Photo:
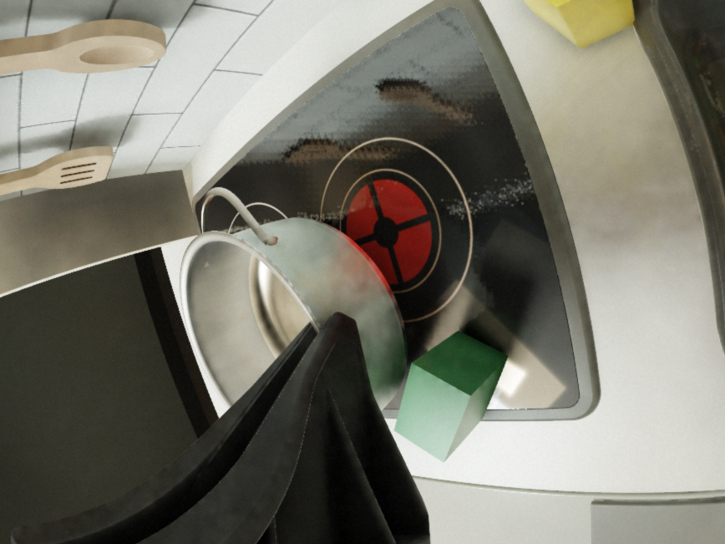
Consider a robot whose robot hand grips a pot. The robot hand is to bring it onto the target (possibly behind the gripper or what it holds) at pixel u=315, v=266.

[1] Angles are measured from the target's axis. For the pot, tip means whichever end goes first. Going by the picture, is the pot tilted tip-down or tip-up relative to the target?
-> tip-up
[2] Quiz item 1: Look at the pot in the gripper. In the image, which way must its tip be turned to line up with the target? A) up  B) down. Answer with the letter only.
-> B
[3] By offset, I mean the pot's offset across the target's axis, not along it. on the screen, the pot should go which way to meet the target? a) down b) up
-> b
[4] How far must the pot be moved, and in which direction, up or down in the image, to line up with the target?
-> 28.2 mm up
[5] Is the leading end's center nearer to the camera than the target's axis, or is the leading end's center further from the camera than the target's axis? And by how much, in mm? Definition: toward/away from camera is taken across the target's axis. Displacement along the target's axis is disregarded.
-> 14.3 mm nearer
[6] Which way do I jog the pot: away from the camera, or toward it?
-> away
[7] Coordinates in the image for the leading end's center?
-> [325, 316]
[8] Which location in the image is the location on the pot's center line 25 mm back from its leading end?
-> [291, 337]
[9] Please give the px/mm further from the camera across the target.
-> 1.1
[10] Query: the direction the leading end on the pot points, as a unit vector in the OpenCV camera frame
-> [0.60, -0.40, 0.69]
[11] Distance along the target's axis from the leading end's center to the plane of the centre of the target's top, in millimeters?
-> 16.7 mm
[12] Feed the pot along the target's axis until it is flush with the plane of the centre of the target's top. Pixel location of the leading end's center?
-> [347, 308]
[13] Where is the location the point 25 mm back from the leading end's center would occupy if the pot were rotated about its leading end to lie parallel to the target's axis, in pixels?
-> [289, 331]
